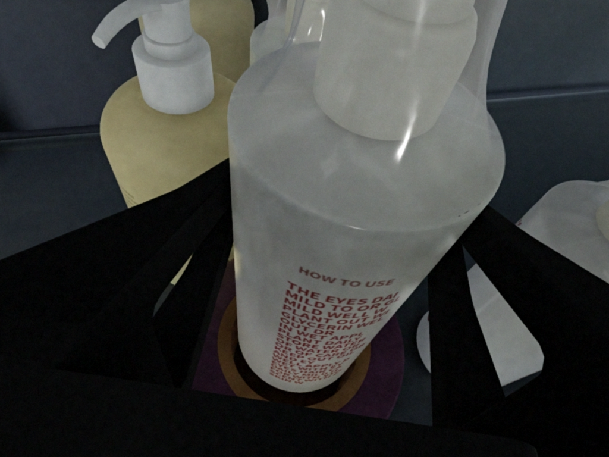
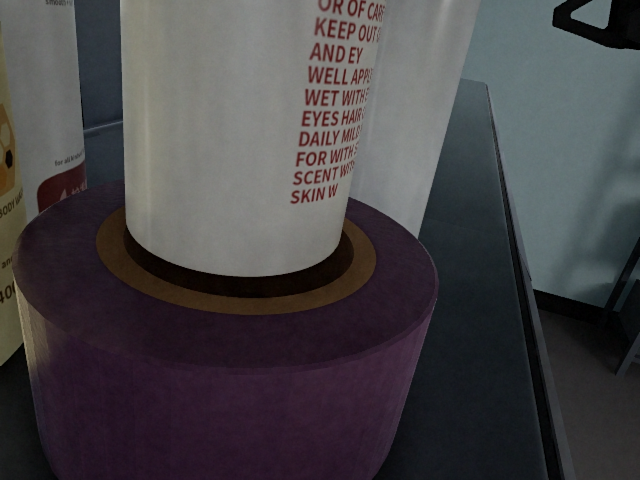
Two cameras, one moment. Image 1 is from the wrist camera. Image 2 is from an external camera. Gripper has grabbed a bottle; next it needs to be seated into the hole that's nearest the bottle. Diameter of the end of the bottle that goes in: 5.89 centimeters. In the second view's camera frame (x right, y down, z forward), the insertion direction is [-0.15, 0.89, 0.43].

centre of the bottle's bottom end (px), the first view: (298, 329)
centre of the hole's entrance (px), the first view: (295, 337)
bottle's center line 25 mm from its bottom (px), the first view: (304, 310)
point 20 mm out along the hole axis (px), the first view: (300, 322)
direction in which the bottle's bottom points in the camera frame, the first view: [-0.13, 0.56, 0.82]
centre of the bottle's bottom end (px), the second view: (237, 225)
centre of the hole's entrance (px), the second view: (244, 235)
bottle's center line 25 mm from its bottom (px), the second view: (245, 139)
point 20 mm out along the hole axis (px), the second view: (249, 167)
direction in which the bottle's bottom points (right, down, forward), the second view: [-0.16, 0.89, 0.43]
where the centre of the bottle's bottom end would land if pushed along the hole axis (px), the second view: (237, 229)
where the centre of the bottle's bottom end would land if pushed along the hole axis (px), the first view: (298, 330)

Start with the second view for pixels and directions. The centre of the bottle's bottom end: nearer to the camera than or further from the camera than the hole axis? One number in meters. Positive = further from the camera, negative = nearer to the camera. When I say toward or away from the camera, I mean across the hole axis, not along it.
0.003

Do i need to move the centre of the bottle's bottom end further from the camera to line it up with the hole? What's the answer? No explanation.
no
